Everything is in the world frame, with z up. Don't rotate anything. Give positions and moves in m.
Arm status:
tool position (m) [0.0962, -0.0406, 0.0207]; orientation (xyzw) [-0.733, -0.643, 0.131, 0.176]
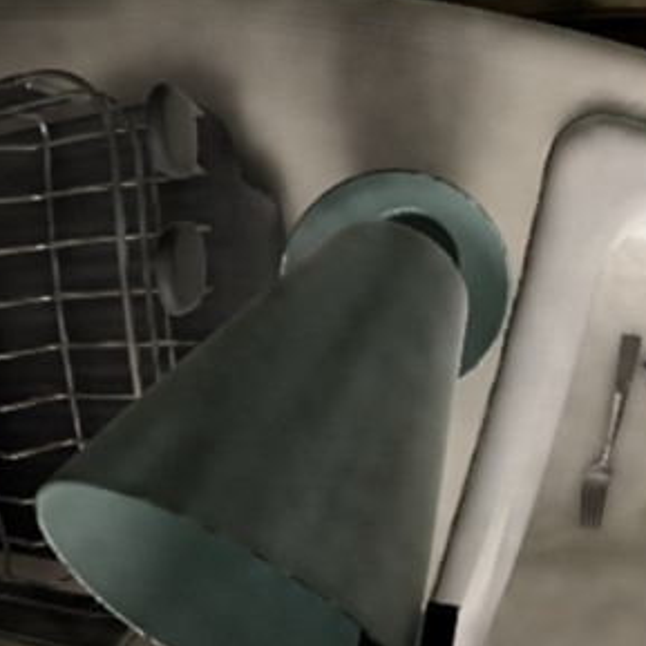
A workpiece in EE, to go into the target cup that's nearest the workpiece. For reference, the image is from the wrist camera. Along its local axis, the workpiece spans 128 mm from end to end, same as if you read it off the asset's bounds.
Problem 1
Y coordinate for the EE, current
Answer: -0.0406
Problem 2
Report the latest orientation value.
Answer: [-0.733, -0.643, 0.131, 0.176]
